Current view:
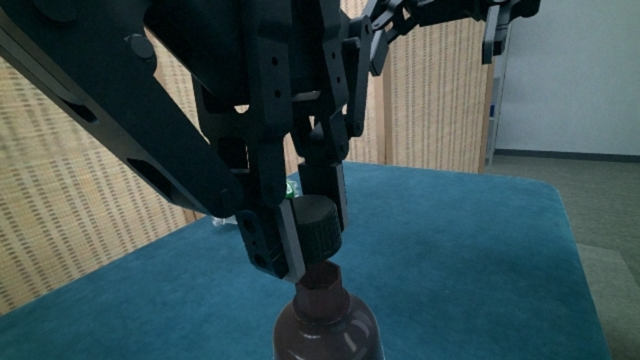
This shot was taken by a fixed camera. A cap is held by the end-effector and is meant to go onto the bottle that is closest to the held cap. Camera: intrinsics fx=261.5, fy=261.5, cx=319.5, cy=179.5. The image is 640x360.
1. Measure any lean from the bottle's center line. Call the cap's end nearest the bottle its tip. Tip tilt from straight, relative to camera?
2° away from the camera.

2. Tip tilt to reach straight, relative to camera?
2° toward the camera.

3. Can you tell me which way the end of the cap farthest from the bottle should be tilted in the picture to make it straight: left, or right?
Right

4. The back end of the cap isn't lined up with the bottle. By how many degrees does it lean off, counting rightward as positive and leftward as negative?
-4°

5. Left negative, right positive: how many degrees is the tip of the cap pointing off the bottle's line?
4°

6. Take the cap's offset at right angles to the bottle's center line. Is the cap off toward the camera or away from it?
toward

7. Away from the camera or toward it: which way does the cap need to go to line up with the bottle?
away

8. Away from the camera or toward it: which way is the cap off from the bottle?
toward

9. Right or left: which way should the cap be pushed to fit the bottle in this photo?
It should be pushed to the right.

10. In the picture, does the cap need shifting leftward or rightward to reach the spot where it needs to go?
It needs shifting rightward.

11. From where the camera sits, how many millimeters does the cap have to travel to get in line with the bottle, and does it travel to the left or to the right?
2 mm, to the right
